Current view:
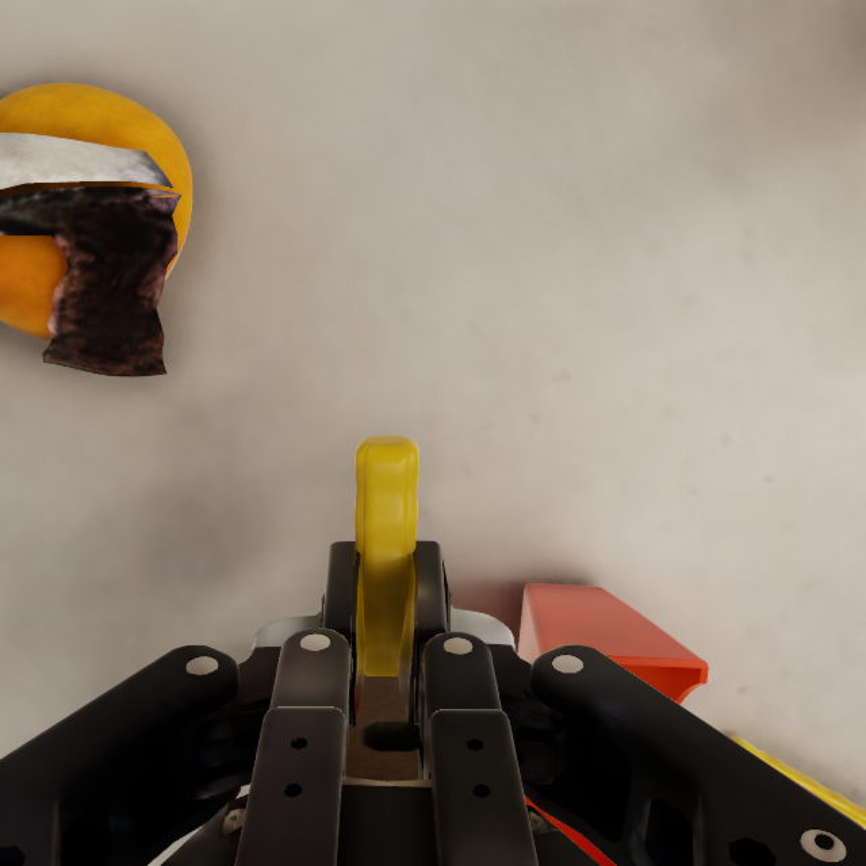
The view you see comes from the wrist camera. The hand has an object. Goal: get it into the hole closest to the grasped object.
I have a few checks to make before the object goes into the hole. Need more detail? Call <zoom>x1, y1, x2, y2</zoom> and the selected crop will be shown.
<zoom>190, 400, 650, 860</zoom>
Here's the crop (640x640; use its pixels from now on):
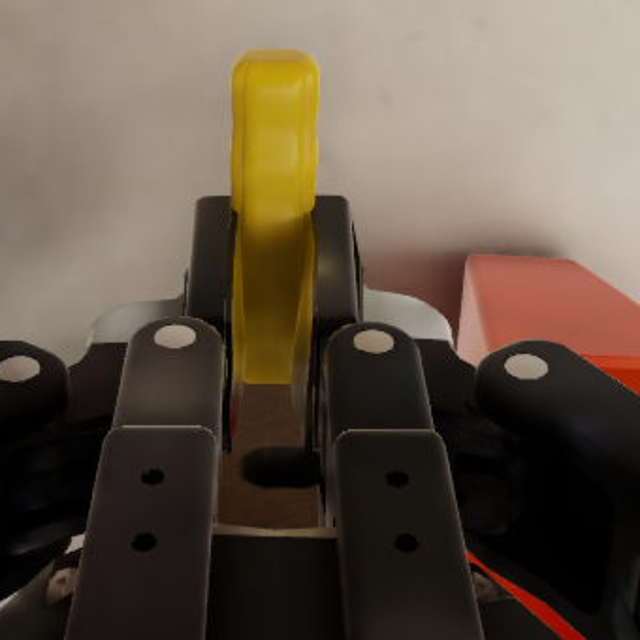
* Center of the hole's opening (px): (285, 467)
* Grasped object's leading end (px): (269, 371)
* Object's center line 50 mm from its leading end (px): (274, 73)
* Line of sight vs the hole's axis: 62°
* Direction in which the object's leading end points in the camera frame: [-0.03, 0.96, 0.28]
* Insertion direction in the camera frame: [-0.04, 0.98, 0.17]
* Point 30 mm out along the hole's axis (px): (291, 291)
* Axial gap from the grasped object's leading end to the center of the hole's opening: 16.4 mm
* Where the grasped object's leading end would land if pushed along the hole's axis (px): (266, 465)
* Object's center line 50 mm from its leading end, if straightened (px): (278, 65)

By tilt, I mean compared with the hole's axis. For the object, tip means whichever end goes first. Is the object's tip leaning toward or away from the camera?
It's leaning away from the camera.

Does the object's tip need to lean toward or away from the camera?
It needs to lean toward the camera.

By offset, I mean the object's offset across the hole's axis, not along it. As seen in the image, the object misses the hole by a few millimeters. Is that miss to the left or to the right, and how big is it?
To the left, 3.1 mm

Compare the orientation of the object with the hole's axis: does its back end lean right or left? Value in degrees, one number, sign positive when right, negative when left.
-1
